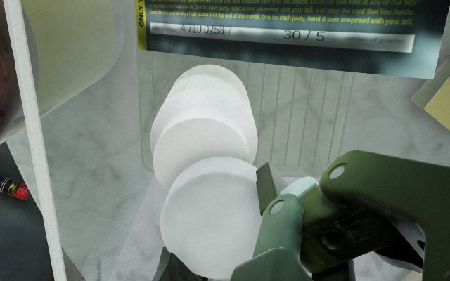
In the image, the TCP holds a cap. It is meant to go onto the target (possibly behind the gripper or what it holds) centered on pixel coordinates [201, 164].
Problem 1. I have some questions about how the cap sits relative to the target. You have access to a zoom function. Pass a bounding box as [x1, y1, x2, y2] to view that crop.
[100, 31, 350, 281]
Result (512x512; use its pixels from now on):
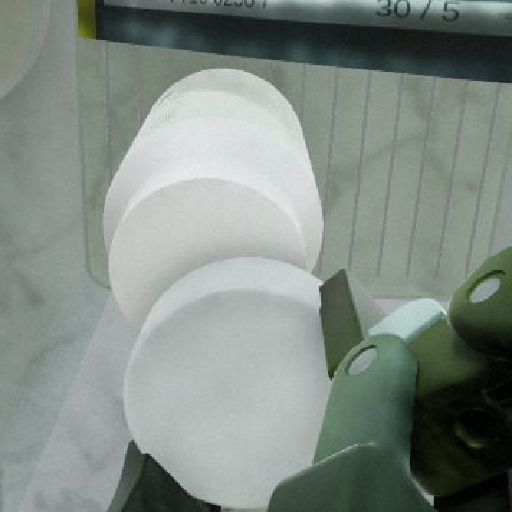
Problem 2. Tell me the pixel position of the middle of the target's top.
[208, 272]
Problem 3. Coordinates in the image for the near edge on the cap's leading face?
[257, 257]
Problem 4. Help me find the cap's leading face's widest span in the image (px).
226 px
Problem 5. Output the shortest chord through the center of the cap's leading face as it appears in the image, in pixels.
206 px
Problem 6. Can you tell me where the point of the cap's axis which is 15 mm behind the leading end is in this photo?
[247, 402]
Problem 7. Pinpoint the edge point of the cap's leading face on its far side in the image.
[243, 464]
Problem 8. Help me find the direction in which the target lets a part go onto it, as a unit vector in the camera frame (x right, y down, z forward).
[-0.01, -0.38, 0.92]
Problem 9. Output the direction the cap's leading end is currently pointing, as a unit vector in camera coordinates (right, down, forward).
[0.03, -0.27, 0.96]
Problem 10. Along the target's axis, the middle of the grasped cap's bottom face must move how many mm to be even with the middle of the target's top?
6.4 mm
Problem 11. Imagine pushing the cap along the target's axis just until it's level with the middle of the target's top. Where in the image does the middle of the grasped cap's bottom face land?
[250, 348]
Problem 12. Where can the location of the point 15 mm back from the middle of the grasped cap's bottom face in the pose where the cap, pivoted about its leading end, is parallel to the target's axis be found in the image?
[250, 410]
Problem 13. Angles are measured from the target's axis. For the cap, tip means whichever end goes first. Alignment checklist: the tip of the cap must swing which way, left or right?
left
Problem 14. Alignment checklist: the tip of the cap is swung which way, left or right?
right
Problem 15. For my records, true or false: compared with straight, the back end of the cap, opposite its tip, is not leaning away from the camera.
True
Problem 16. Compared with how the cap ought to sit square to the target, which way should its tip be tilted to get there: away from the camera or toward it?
Toward it
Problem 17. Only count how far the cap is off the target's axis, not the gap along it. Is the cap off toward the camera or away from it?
away
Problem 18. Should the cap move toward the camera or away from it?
toward
